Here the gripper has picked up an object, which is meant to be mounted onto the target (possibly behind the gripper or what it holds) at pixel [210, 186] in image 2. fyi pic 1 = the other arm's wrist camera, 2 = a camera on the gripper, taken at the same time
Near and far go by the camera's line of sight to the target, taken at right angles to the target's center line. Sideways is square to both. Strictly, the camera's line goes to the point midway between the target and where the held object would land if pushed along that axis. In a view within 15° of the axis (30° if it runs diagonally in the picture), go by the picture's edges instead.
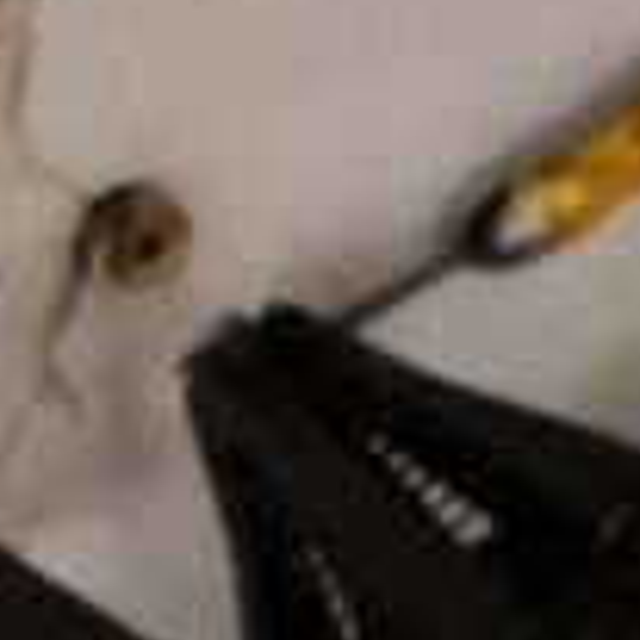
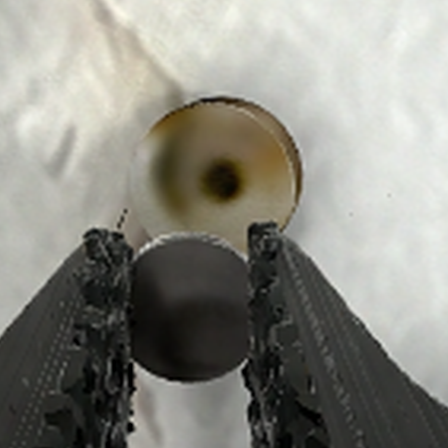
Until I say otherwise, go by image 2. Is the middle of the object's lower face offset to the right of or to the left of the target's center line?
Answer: right

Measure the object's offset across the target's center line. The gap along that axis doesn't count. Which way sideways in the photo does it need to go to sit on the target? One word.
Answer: left

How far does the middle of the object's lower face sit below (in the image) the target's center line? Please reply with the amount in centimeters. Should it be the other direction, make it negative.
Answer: 0.8

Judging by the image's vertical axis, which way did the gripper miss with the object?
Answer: Down

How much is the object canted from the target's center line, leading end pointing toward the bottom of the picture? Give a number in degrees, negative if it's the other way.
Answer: 5.0

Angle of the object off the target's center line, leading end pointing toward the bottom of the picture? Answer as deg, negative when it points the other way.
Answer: 5.0

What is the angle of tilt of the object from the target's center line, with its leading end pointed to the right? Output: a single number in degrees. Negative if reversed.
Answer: -14.4

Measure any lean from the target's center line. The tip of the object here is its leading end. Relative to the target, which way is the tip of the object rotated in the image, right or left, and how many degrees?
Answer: Left, 14.4 degrees
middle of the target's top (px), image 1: (142, 255)
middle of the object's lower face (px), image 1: (219, 352)
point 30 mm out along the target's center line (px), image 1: (215, 339)
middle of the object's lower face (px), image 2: (189, 303)
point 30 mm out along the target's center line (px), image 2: (144, 242)
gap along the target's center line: 2.5 cm
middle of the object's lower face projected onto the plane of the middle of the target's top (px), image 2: (235, 246)
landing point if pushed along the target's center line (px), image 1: (159, 283)

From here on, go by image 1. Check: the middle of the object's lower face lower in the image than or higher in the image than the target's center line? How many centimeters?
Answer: 0.1 cm lower
